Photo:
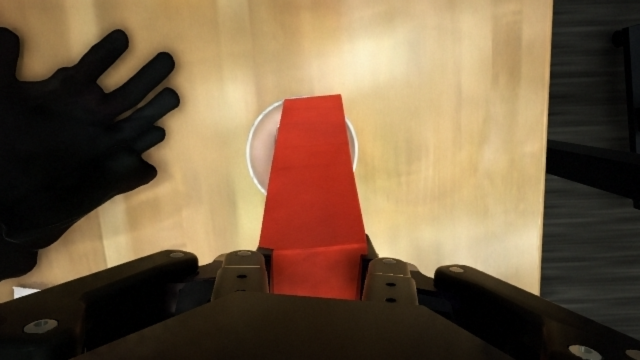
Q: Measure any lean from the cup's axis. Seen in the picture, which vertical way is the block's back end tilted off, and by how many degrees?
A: Down, 20°
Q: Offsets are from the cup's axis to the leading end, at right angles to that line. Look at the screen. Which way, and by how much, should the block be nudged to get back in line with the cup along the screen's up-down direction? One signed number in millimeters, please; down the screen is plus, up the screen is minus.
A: +23 mm
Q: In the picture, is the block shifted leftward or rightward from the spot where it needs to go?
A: It's shifted rightward.
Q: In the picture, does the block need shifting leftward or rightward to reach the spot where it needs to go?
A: It needs shifting leftward.
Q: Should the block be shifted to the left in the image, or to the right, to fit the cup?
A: It should be shifted to the left.
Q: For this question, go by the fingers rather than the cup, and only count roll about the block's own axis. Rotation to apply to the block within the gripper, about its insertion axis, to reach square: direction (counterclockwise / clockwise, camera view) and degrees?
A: clockwise, 8°
